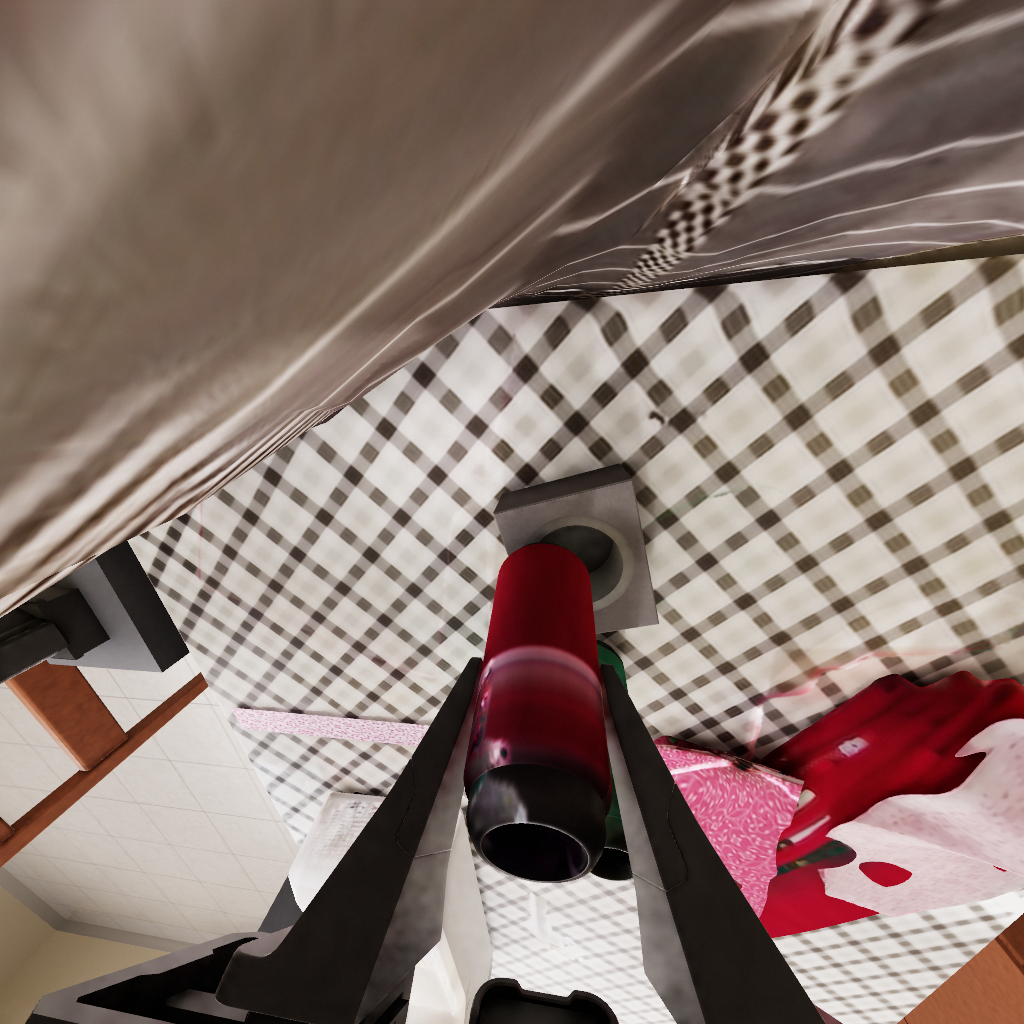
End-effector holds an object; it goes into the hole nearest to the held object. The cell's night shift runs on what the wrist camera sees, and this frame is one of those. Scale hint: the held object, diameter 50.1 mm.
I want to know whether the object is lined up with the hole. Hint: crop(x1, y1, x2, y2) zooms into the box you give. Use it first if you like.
crop(210, 390, 790, 970)
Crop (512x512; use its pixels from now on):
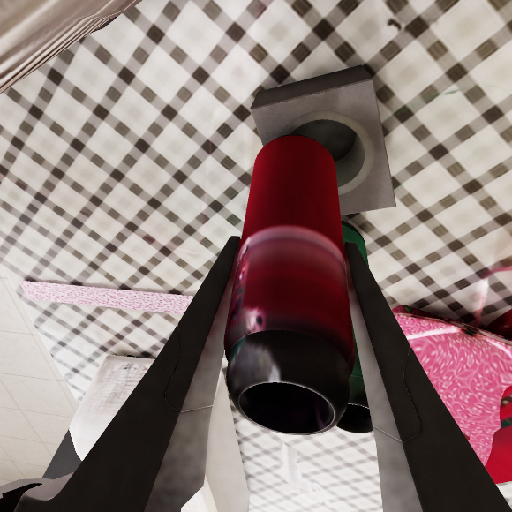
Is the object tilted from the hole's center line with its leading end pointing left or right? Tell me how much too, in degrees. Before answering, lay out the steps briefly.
Leading end at (294, 164)
50 mm back along its center line: (292, 223)
If it were straight, that would be at (292, 222)
The difference has a component of 0.2 px right
At about 2.1 px/mm, that's 0.2 / 2.1 = 0.1 mm
Its back end leans asin(0.1 / 50) = 0° that way
=> 0 degrees
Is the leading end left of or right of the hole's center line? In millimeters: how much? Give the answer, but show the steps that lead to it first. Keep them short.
Leading end at (294, 164), hole at (322, 156)
Gap along the axis ≈ 4.0 mm
Pushed straight in, it lands at (294, 161)
Its miss has a component of 28.5 px left
Scale that way ≈ 1.56 px/mm
Offset = 28.5 / 1.56 = 18.3 mm
=> 18.3 mm left
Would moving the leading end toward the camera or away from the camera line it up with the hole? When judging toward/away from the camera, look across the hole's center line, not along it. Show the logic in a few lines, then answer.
Leading end at (294, 164), hole at (322, 156)
Gap along the axis ≈ 4.0 mm
Pushed straight in, it lands at (294, 161)
Its miss has a component of 4.2 px away from the camera
Scale that way ≈ 1.34 px/mm
Offset = 4.2 / 1.34 = 3.1 mm
=> toward
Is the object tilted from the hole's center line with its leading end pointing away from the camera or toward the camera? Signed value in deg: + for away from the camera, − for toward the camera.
-1
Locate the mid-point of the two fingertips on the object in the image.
(294, 240)
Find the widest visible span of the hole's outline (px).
82
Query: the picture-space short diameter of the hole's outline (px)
70
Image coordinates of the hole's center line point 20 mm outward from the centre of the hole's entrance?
(325, 174)
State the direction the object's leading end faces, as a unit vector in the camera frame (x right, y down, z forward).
[0.11, -0.37, 0.92]
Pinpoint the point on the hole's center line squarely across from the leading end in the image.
(323, 159)
